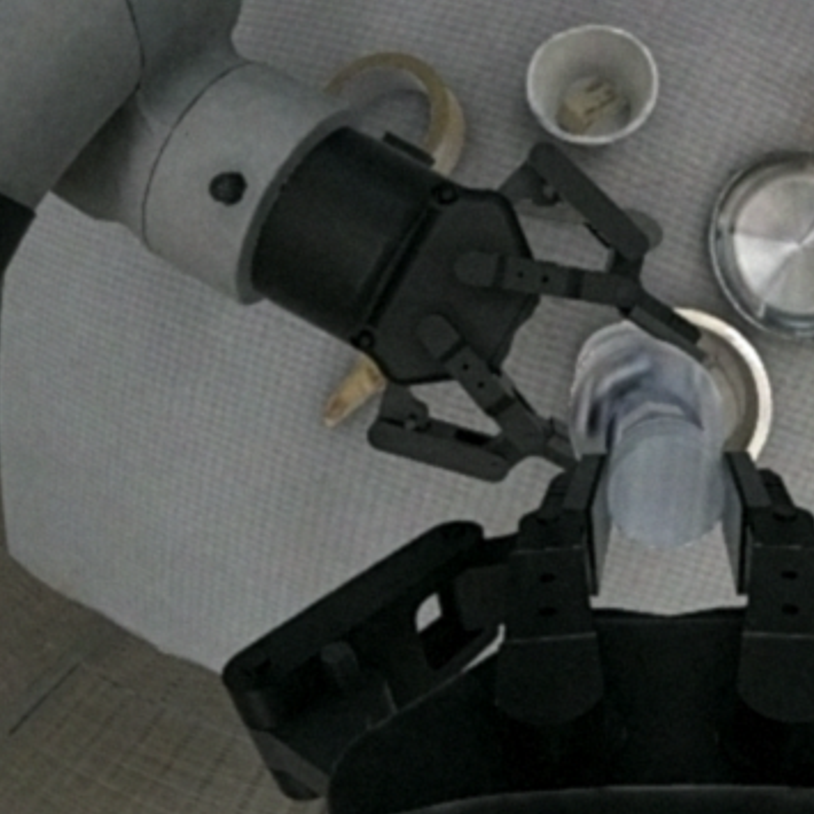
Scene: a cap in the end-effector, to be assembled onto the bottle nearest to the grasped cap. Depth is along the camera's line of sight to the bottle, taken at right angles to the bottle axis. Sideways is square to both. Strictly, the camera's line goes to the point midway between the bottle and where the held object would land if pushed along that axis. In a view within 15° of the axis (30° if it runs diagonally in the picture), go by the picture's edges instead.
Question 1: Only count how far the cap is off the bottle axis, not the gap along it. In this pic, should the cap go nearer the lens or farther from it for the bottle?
Nearer
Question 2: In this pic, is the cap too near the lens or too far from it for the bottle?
Too far
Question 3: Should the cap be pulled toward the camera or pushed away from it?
pulled
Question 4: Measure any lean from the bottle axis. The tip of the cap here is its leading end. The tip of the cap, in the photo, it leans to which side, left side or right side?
right
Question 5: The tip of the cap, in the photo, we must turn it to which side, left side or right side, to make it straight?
left
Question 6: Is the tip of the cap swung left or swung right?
It's swung right.
